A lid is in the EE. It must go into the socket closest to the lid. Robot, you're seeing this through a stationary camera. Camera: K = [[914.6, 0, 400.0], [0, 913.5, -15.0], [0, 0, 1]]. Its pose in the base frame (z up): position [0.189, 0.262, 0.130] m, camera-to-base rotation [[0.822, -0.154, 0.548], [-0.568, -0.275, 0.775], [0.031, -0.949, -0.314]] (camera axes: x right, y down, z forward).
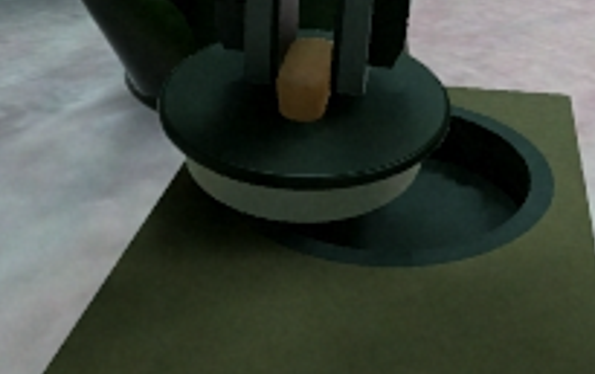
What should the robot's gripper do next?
Swing the lid's back end 3 deg to the left and 6 deg away from the viewer, pivoting on its lower end. Shift the lid 18 mm to the right. Then slide it straight in.

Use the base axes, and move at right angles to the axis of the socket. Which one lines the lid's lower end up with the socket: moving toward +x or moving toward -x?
+x

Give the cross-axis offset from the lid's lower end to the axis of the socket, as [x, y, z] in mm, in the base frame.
[14.7, -9.7, 0.0]
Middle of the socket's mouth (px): (388, 167)
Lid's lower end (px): (304, 149)
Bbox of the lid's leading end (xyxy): [185, 89, 421, 224]
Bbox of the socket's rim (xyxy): [245, 105, 530, 251]
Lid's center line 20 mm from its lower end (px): (308, 65)
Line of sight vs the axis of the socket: 60 deg
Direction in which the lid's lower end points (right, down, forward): [-0.08, 0.91, 0.40]
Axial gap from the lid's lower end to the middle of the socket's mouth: 4 mm
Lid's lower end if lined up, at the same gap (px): (389, 151)
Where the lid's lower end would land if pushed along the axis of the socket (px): (304, 166)
